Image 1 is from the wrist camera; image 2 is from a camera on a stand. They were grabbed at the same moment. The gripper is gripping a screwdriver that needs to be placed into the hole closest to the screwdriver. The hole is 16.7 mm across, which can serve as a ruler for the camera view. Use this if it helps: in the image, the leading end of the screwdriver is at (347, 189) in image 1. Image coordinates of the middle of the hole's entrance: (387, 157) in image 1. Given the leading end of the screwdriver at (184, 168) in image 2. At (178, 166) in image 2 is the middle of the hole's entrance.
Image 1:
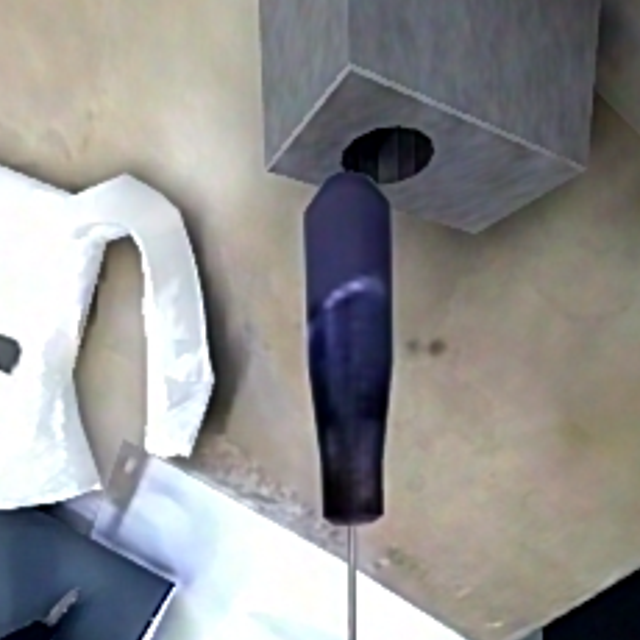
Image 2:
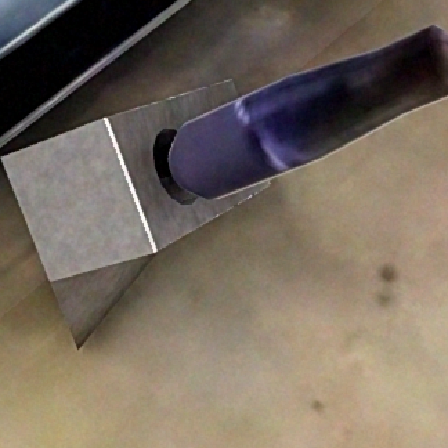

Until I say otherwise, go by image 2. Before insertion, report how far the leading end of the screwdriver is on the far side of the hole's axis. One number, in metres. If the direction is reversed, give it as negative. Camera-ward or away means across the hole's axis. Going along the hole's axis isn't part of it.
-0.008
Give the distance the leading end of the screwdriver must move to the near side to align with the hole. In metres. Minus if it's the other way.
-0.008
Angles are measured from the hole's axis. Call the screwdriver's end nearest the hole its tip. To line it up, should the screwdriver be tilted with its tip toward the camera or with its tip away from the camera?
Tilt it 2° with its tip toward the camera.
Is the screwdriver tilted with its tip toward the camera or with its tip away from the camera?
It's tilted 2° with its tip away from the camera.
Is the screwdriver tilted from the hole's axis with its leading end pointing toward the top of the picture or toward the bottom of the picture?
down
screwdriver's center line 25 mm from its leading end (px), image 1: (349, 343)
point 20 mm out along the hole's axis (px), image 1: (386, 283)
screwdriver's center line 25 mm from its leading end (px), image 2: (289, 124)
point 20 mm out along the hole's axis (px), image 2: (259, 139)
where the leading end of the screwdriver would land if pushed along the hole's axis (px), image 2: (157, 177)
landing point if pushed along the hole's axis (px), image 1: (346, 144)
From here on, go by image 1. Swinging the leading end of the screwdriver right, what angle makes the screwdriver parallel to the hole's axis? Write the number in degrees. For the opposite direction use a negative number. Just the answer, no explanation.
0
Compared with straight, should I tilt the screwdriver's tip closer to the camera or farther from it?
Closer to the camera.
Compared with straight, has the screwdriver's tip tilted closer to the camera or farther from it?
Farther from the camera.
